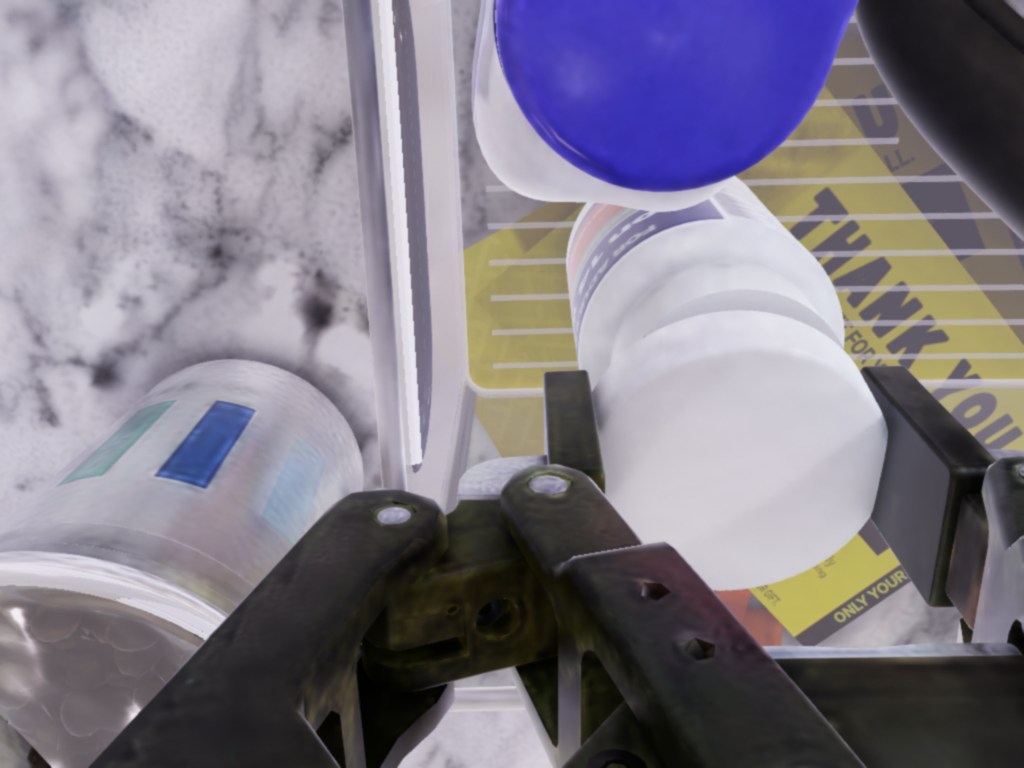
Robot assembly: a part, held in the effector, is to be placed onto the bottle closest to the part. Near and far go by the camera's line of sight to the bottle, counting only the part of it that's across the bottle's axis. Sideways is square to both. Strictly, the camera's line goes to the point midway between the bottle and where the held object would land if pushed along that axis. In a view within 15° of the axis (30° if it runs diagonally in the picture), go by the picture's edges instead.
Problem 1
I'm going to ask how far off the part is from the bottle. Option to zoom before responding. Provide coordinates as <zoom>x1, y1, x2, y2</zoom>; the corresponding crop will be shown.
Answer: <zoom>490, 240, 930, 680</zoom>
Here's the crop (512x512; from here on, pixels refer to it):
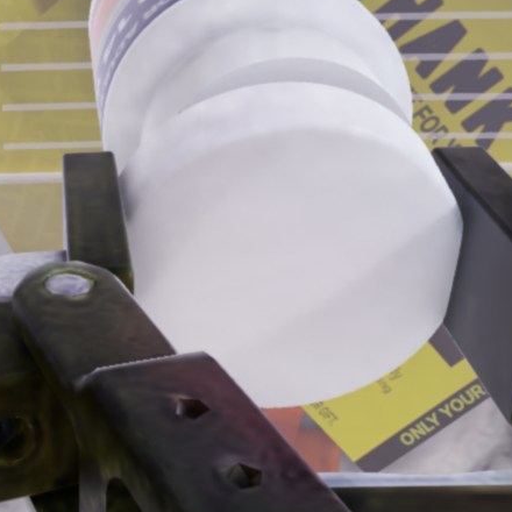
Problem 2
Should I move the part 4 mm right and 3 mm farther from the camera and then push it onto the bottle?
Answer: Not yet. Swing the part's back end 3° right and 7° closer to the camera, pivoting on its leading end. Then make that move, and guide it straight on.
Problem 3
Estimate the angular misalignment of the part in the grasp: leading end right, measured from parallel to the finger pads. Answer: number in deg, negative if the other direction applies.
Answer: 1
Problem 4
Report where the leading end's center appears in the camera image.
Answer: [271, 230]
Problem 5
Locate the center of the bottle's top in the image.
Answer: [285, 187]
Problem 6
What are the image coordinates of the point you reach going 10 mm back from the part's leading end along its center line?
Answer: [284, 274]
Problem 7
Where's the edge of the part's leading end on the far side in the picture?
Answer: [323, 349]
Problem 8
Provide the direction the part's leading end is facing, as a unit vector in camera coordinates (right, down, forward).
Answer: [0.01, -0.53, 0.85]
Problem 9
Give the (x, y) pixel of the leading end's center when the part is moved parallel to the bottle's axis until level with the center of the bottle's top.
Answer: [253, 182]
